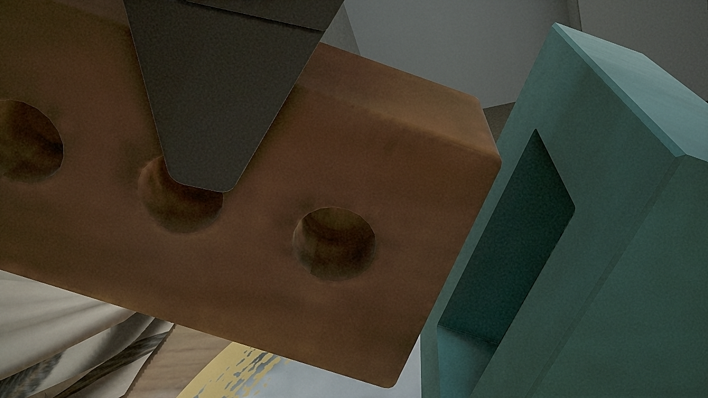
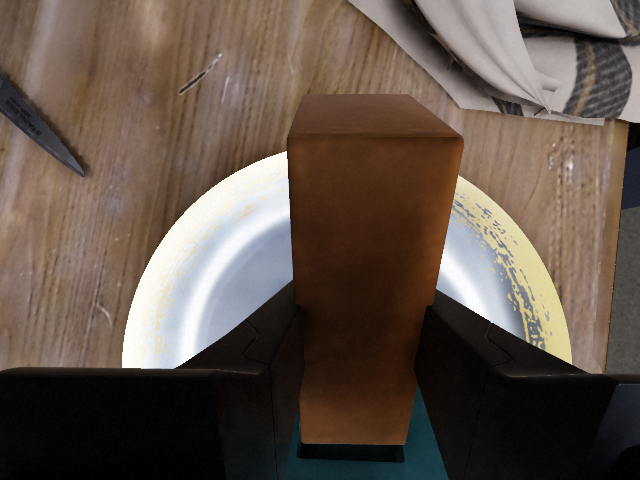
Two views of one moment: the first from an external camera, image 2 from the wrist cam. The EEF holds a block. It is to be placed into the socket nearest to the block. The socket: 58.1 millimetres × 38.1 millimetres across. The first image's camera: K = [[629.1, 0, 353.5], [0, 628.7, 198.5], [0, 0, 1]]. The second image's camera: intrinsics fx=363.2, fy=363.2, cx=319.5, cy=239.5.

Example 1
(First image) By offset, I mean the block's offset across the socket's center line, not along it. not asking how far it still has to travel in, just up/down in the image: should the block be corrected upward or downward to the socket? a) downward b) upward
a

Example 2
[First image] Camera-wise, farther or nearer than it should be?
Nearer

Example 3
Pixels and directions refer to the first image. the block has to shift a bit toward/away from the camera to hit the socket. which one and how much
away, 2.9 mm
